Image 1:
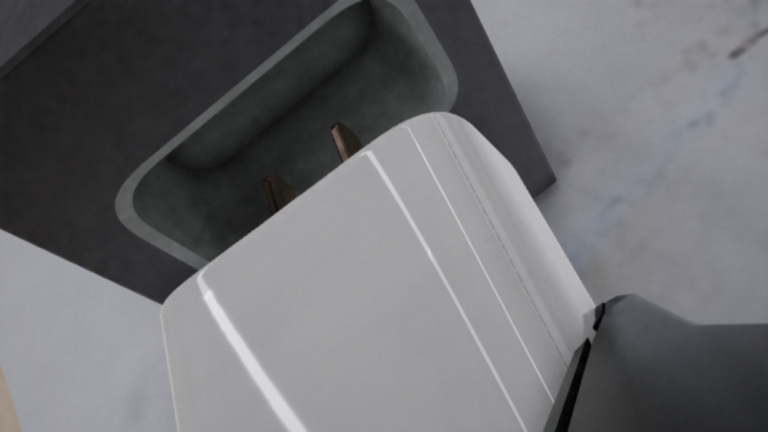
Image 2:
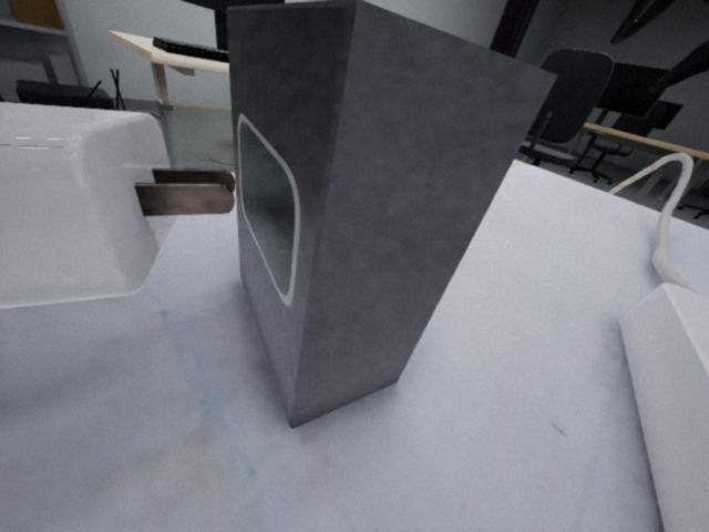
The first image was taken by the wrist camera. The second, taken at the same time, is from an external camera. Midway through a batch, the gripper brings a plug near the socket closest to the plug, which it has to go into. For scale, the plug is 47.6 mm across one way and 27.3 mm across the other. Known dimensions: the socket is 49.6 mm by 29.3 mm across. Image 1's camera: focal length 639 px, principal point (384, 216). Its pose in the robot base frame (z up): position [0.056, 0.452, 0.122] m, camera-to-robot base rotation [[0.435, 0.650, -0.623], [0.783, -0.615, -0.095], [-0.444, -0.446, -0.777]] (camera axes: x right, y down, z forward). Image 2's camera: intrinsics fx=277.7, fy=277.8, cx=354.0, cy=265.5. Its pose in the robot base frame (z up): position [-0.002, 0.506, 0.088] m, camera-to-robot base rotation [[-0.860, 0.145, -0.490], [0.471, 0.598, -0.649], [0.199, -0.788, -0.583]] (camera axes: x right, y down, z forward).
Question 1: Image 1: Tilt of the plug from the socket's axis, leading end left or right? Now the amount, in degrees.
Right, 9.0°
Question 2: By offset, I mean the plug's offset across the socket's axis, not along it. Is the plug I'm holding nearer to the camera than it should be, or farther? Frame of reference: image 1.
It's nearer than it should be.
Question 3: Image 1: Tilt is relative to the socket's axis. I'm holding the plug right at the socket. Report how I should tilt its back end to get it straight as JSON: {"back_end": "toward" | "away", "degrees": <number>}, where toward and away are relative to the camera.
{"back_end": "toward", "degrees": 5.7}
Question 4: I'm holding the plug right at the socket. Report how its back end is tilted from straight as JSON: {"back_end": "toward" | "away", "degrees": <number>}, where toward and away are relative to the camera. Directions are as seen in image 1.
{"back_end": "away", "degrees": 5.7}
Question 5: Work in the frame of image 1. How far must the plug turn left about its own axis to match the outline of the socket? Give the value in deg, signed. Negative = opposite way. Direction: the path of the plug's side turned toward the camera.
-8.2
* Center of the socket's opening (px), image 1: (299, 148)
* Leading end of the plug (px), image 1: (308, 153)
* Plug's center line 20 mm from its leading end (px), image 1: (348, 265)
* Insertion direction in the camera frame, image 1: [-0.44, -0.65, 0.62]
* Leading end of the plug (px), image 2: (235, 190)
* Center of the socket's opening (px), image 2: (260, 201)
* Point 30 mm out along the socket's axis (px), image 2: (107, 205)
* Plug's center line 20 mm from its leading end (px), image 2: (131, 190)
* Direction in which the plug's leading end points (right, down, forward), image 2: [0.94, -0.09, 0.33]
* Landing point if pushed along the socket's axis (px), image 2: (262, 190)
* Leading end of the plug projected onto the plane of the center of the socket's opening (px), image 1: (293, 129)
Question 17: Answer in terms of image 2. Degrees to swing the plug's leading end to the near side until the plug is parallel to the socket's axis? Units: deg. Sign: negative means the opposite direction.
-10.6
